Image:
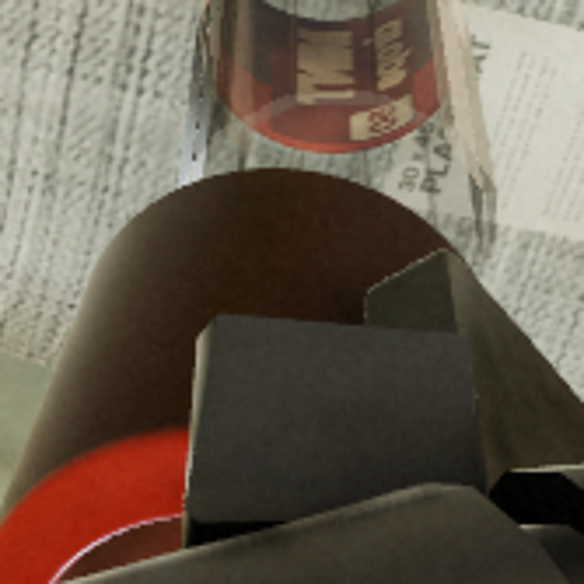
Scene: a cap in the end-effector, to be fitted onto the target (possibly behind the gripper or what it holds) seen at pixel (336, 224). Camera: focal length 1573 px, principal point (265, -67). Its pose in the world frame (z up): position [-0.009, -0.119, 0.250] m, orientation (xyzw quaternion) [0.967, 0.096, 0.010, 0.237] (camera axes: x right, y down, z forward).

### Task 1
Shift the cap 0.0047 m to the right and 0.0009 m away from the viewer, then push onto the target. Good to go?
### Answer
No. Swing the cap's tail end 5.1 degrees to the right and 9.6 degrees away from the viewer, pivoting on its leading end. Then make that move, and guide it straight on.
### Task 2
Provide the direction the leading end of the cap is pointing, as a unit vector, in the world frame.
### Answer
[0.12, -0.14, -0.98]
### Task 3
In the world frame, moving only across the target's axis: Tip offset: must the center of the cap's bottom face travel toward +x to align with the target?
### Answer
yes
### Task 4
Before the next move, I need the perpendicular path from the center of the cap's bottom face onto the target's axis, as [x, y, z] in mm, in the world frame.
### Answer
[4.8, 0.1, 0.0]
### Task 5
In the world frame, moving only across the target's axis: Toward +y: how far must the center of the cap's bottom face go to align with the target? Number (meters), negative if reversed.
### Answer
0.0001
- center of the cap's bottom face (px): (287, 361)
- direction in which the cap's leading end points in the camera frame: [0.12, -0.30, 0.95]
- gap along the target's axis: 0.0208 m
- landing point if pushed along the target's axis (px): (290, 217)
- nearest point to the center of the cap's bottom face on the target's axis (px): (340, 369)
